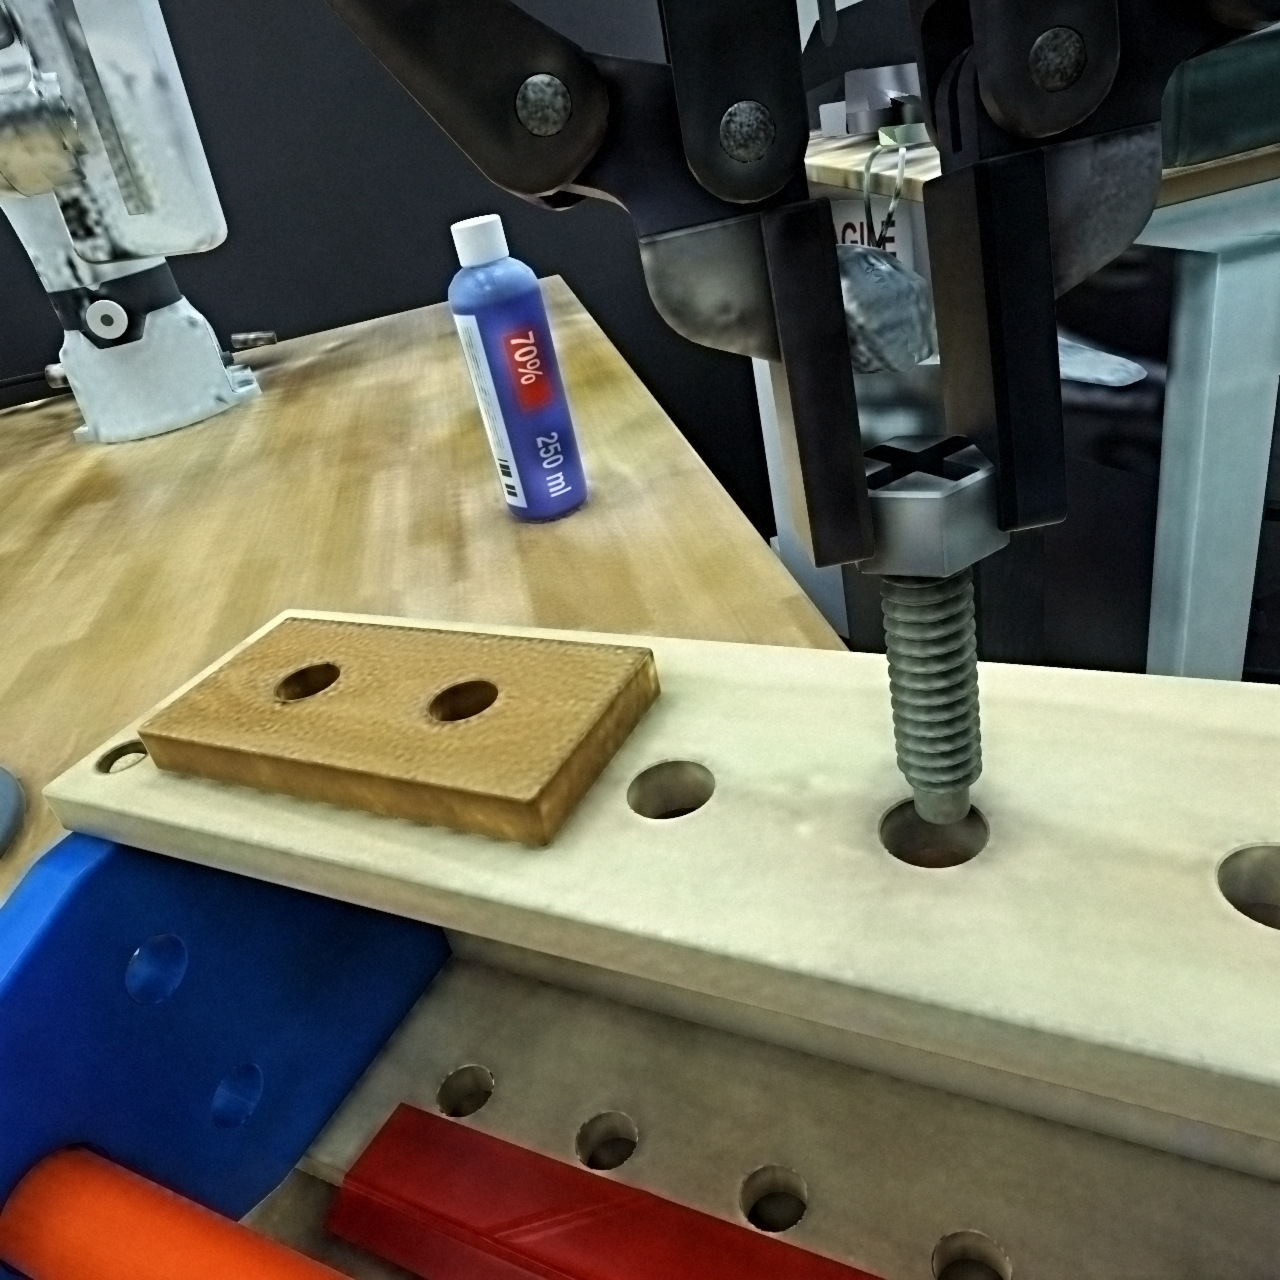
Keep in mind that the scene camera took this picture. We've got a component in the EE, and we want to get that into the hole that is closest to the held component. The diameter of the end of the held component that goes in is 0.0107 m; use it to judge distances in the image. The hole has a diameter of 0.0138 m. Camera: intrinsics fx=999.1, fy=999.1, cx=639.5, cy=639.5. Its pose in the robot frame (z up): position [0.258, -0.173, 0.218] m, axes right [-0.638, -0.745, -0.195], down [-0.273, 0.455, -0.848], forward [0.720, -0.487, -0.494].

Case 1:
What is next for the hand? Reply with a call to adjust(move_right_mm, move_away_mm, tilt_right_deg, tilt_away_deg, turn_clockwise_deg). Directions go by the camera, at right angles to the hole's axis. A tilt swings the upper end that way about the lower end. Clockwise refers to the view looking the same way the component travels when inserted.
adjust(-1.4, -3.8, 1, -1, 0)
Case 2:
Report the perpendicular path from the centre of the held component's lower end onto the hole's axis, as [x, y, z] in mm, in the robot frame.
[-1.2, 3.9, 0.0]
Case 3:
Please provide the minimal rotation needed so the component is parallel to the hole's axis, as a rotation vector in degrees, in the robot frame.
[0, -1, 0]
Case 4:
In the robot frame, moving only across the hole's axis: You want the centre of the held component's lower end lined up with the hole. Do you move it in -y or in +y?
+y
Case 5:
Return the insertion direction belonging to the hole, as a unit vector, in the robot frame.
[0.00, 0.00, -1.00]
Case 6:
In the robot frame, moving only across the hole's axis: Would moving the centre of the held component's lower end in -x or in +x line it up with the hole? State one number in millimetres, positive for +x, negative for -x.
-1.2
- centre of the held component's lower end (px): (942, 808)
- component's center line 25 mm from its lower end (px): (931, 656)
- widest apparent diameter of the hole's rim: 107 px
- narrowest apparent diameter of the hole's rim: 70 px
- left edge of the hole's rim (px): (879, 830)
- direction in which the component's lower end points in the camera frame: [0.20, 0.85, 0.48]
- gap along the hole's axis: 0.4 mm
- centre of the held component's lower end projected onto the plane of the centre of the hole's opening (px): (942, 810)
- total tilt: 1 deg
